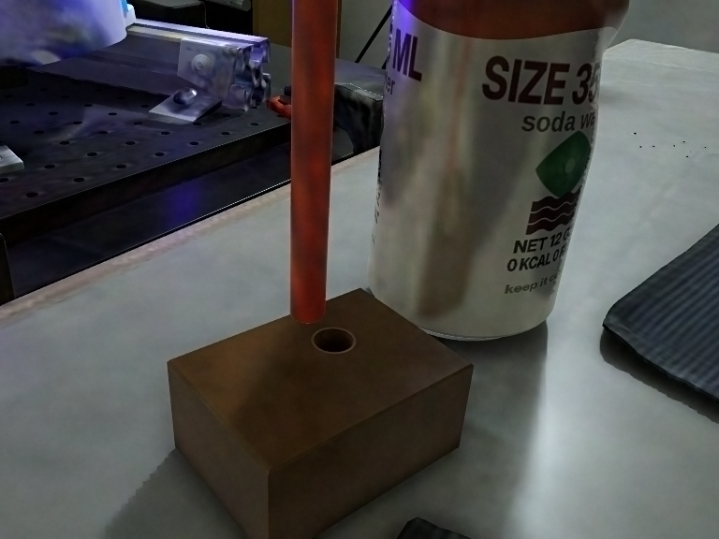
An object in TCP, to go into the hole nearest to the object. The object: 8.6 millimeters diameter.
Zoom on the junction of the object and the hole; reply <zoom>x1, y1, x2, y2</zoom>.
<zoom>210, 210, 370, 370</zoom>
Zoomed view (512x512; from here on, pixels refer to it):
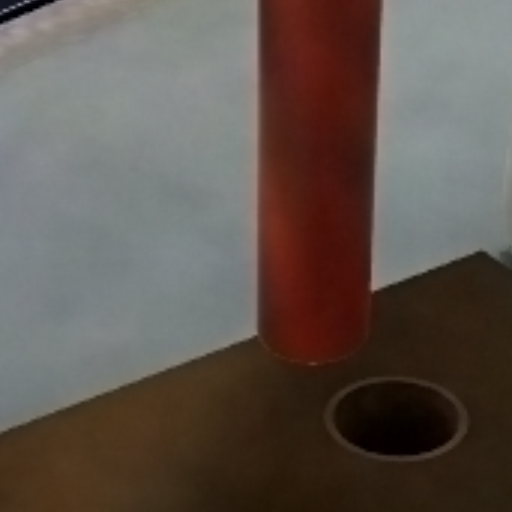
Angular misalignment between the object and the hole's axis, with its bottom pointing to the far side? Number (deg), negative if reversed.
2
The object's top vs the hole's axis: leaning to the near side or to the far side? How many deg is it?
near side, 2 degrees
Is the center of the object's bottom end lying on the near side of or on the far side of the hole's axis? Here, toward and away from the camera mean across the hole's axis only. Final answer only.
near side
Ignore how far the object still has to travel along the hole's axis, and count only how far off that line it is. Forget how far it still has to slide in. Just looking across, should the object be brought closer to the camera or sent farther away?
farther away
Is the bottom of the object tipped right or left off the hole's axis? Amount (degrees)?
0 degrees
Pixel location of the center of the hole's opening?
(396, 417)
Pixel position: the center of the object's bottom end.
(312, 332)
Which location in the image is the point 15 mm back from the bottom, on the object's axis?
(316, 164)
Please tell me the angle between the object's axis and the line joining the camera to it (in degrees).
55 degrees
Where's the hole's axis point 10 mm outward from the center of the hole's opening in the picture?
(402, 311)
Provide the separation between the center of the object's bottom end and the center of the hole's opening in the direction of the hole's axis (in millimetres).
9 mm
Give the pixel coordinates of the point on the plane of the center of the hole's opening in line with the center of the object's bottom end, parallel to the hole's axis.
(309, 426)
